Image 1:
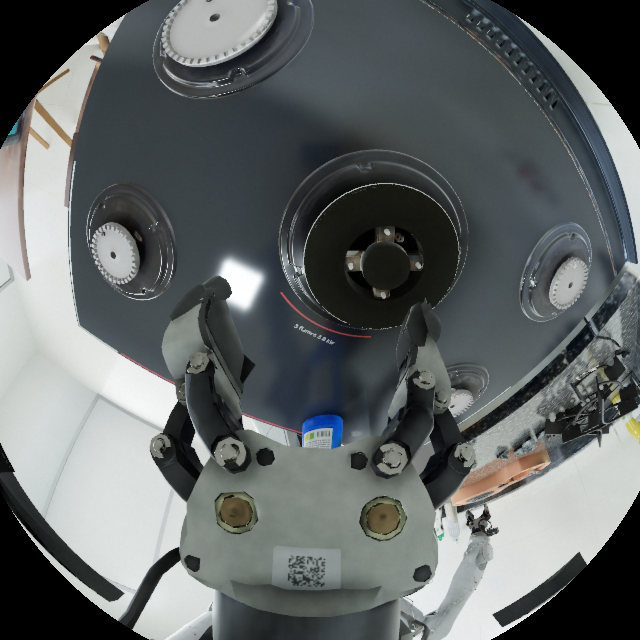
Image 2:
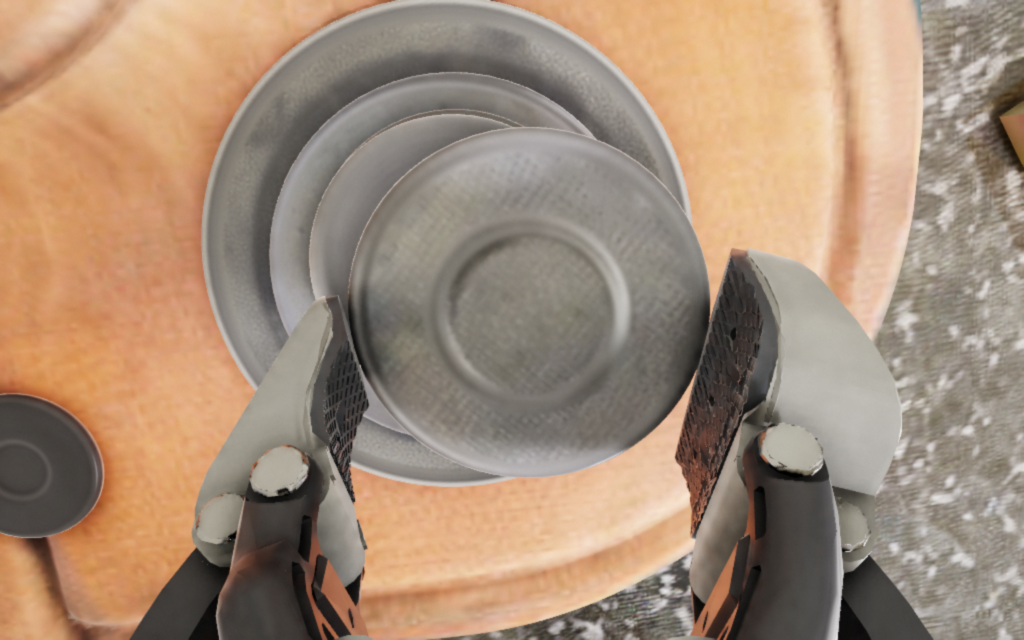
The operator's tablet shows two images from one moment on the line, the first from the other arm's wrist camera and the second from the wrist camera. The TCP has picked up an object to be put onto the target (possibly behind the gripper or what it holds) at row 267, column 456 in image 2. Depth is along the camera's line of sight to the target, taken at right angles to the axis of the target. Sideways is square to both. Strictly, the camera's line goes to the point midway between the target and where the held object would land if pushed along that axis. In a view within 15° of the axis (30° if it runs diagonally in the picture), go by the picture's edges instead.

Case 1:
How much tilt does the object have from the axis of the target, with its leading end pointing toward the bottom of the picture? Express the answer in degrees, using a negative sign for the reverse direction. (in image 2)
-3.7
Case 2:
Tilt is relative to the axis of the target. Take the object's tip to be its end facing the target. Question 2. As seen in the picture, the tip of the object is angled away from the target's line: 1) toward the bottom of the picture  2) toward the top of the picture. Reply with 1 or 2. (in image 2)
2
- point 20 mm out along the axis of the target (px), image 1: [481, 503]
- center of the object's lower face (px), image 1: [477, 507]
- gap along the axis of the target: 30.7 mm
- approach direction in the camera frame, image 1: [0.03, -0.60, 0.80]
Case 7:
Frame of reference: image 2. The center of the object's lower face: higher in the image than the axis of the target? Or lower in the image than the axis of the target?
lower
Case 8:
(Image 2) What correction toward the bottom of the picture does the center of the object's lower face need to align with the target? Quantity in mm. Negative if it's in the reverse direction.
-5.9
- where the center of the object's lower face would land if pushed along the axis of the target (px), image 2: [519, 290]
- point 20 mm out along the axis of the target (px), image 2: [453, 279]
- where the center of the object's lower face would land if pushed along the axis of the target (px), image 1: [476, 501]
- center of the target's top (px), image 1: [480, 499]
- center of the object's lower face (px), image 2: [527, 314]
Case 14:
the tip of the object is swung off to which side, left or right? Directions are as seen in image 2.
right
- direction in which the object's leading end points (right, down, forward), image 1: [0.03, -0.52, 0.85]
